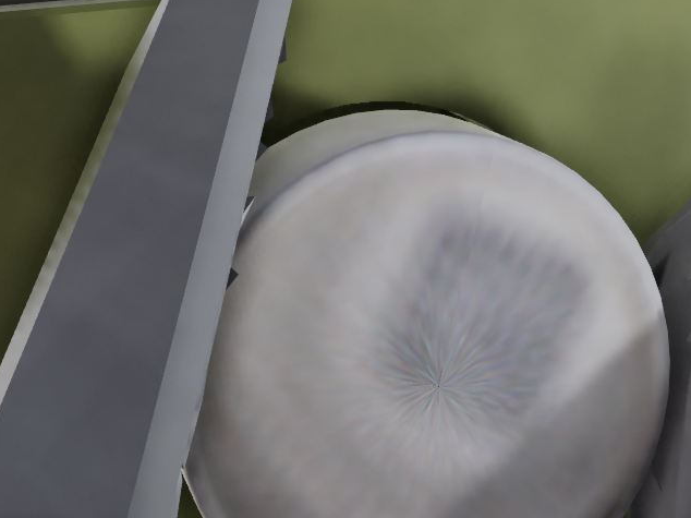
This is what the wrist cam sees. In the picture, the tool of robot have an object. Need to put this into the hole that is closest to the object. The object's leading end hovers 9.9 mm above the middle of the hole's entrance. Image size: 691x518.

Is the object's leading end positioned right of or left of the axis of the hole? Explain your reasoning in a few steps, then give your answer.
Leading end at [386, 337], hole at [380, 328]
Gap along the axis ≈ 9.9 mm
Pushed straight in, it lands at [359, 308]
Its miss has a component of 20.3 px left
Scale that way ≈ 13.72 px/mm
Offset = 20.3 / 13.72 = 1.5 mm
Final answer: left

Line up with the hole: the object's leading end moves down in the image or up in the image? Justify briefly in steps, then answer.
Leading end at [386, 337], hole at [380, 328]
Gap along the axis ≈ 9.9 mm
Pushed straight in, it lands at [359, 308]
Its miss has a component of 21.1 px up in the image
Scale that way ≈ 13.76 px/mm
Offset = 21.1 / 13.76 = 1.5 mm
Final answer: down

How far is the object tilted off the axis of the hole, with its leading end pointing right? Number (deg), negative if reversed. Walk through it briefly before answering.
Leading end at [386, 337]
10 mm back along its center line: [422, 371]
If it were straight, that would be at [419, 372]
The difference has a component of 3.2 px right
At about 16.14 px/mm, that's 3.2 / 16.14 = 0.2 mm
Its tail end leans asin(0.2 / 10) = 1° that way, so its leading end points left
Final answer: -1
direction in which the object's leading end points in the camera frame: [-0.33, -0.01, 0.94]
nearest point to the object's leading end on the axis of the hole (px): [408, 358]
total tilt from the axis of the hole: 1°
